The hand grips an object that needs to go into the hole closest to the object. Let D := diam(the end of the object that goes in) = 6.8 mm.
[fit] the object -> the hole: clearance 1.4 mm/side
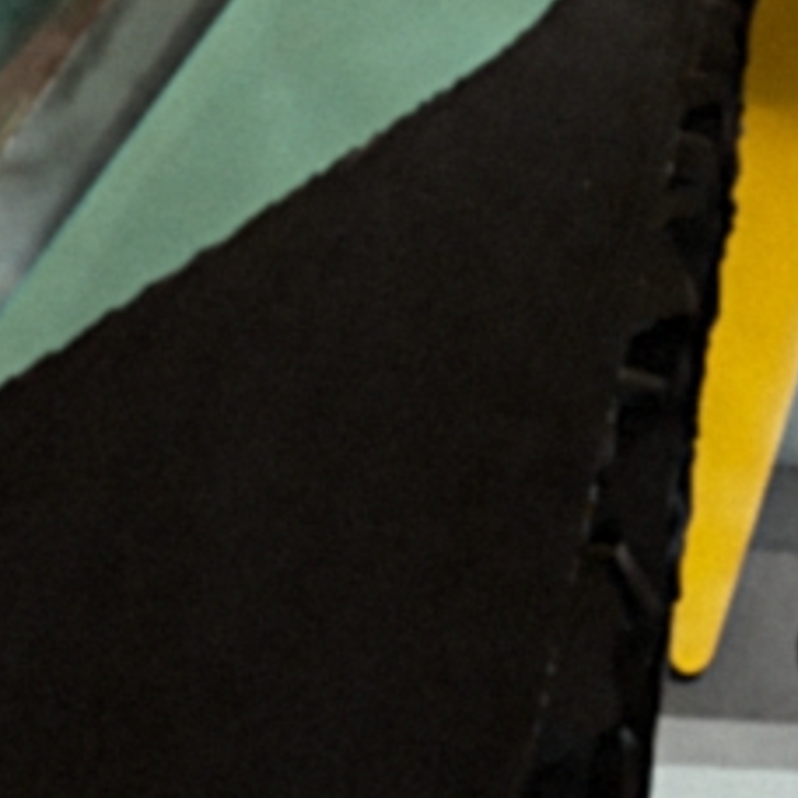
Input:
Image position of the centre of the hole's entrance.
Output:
(683, 640)

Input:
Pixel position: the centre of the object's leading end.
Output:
(691, 642)

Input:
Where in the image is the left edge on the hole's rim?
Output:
(650, 638)

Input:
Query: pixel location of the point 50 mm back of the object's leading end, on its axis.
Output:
(715, 518)

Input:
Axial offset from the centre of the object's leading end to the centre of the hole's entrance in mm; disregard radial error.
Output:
Can't tell exactly when looking along the axis: roughly 0 to 20 mm. A look from the side would settle it.

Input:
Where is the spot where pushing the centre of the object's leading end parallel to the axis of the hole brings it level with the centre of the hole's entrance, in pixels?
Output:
(679, 662)

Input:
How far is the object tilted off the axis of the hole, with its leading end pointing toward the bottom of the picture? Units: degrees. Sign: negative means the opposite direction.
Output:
2

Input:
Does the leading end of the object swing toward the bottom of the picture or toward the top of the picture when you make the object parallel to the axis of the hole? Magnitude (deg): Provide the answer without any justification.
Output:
Up, 2 deg

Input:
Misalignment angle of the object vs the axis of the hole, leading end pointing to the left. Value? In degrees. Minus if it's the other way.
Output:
-5

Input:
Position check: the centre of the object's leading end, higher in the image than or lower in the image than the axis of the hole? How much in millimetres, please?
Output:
Lower, 2.6 mm

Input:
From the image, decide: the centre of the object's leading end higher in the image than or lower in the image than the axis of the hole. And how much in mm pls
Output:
Lower, 2.6 mm
